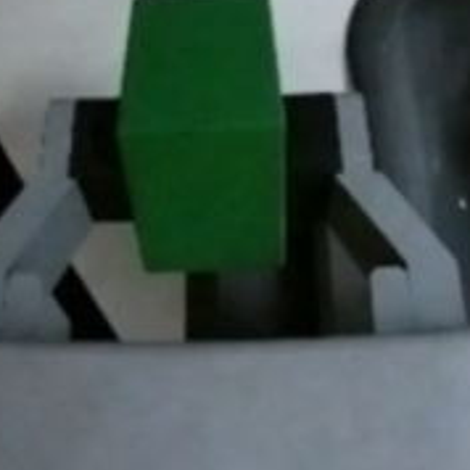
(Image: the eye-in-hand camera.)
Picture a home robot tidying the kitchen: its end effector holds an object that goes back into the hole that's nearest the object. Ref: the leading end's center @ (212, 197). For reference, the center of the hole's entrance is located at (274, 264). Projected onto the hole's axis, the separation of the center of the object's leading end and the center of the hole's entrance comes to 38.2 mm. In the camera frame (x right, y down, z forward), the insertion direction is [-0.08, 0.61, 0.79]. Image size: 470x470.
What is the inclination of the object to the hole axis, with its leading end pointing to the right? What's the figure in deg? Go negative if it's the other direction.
7

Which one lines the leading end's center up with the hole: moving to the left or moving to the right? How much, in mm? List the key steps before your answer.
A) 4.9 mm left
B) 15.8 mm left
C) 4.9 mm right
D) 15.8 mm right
Leading end at (212, 197), hole at (274, 264)
Gap along the axis ≈ 38.2 mm
Pushed straight in, it lands at (208, 270)
Its miss has a component of 64.8 px to the left
Scale that way ≈ 4.09 px/mm
Offset = 64.8 / 4.09 = 15.8 mm
=> D

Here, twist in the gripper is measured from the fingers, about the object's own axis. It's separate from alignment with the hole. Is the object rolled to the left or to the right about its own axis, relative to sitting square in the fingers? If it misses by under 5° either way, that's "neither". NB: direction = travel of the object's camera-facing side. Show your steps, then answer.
Across its leading end, its midline runs from (148, 200) to (277, 193)
Square in the fingers, that would run from (148, 199) to (277, 194)
So it's rolled about 1° to the right
=> neither

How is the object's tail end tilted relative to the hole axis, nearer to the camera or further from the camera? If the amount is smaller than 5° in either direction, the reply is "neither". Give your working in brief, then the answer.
Leading end at (212, 197)
30 mm back along its center line: (202, 82)
If it were straight, that would be at (217, 112)
The difference has a component of 31.4 px further from the camera
At about 4.79 px/mm, that's 31.4 / 4.79 = 6.6 mm
Its tail end leans asin(6.6 / 30) = 13° that way, so its leading end points nearer to the camera
=> further

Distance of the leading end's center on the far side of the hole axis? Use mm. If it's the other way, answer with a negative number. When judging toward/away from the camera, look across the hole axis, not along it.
-4.1

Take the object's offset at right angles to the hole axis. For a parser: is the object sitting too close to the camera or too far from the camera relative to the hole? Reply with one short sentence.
It is too close to the camera.
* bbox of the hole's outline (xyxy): [218, 193, 336, 341]
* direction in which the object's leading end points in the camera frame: [0.02, 0.78, 0.63]
